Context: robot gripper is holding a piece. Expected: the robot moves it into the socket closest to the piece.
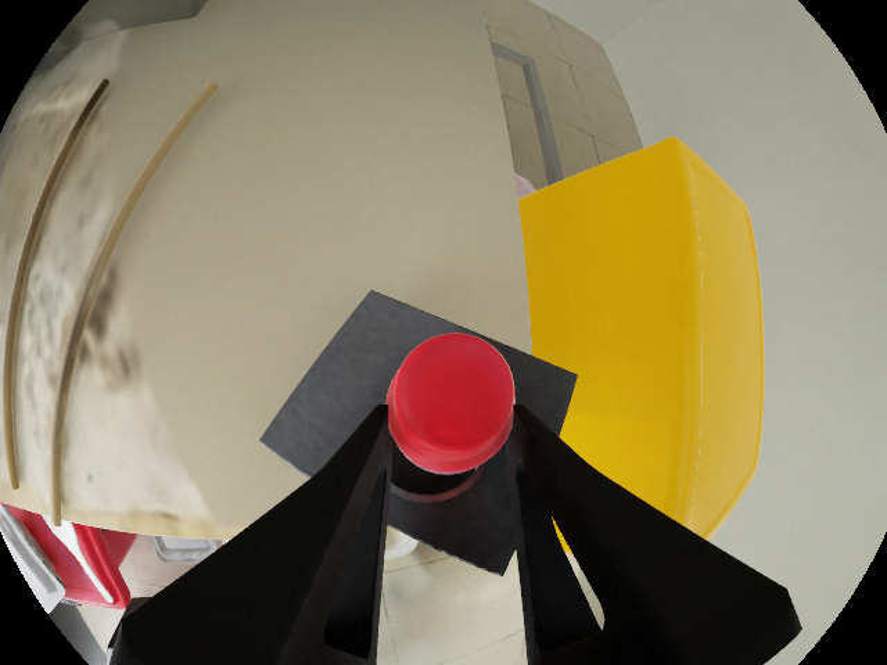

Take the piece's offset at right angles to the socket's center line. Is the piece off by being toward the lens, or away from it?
Away from the lens, 5 mm.

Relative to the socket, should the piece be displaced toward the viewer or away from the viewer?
Toward the viewer

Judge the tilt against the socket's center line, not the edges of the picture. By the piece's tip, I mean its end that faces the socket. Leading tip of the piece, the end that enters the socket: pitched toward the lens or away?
Away

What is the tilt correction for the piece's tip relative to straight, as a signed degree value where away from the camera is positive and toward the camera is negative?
-8°

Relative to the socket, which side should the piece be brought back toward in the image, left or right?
Left

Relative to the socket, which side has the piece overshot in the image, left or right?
Right
